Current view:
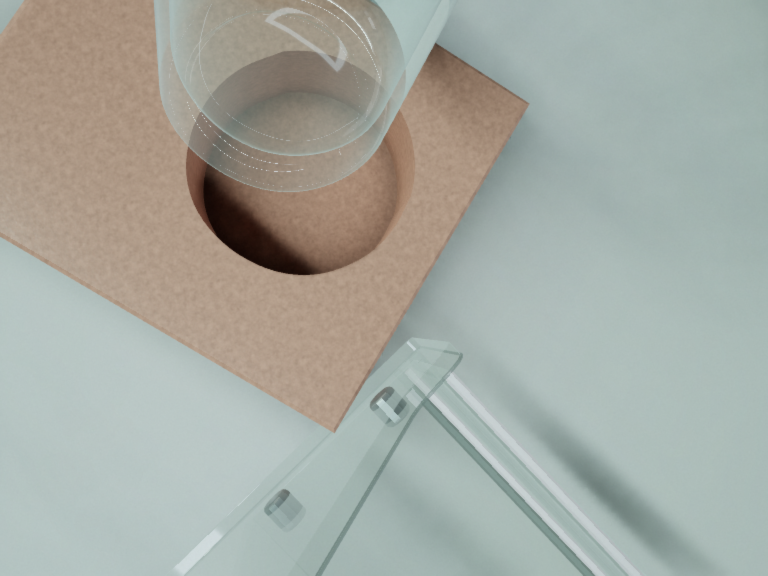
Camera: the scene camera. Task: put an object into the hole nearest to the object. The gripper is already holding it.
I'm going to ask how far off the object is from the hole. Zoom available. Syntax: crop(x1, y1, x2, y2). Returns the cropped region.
crop(40, 0, 500, 460)
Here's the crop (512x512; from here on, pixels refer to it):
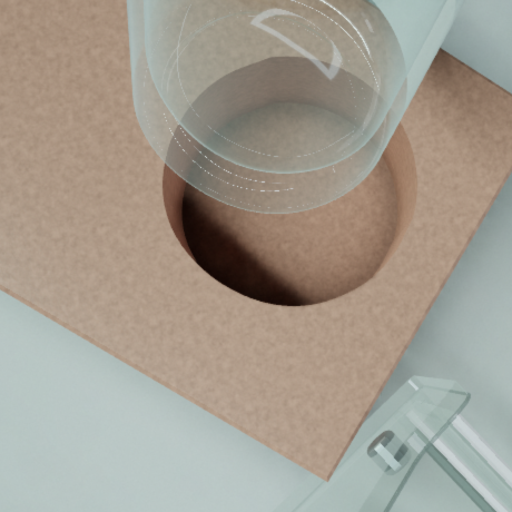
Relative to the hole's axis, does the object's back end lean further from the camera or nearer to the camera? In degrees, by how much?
12 degrees further
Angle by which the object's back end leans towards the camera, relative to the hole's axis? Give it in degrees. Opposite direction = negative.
-12
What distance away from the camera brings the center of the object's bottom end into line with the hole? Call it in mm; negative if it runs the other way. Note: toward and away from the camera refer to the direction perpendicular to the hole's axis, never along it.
-13
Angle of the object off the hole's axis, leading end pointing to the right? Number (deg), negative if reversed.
-8
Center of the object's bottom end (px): [266, 100]
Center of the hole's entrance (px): [291, 181]
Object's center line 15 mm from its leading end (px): [276, 50]
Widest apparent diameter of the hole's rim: 255 px
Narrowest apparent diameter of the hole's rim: 246 px
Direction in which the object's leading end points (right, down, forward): [-0.25, 0.26, 0.93]
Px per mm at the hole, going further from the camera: 5.5
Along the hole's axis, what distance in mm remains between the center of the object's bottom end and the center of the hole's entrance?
Hard to tell when looking along the axis: probably 0 to 11 mm. A look from the side would settle it.
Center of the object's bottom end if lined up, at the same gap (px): [292, 174]
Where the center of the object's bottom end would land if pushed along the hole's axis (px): [266, 109]
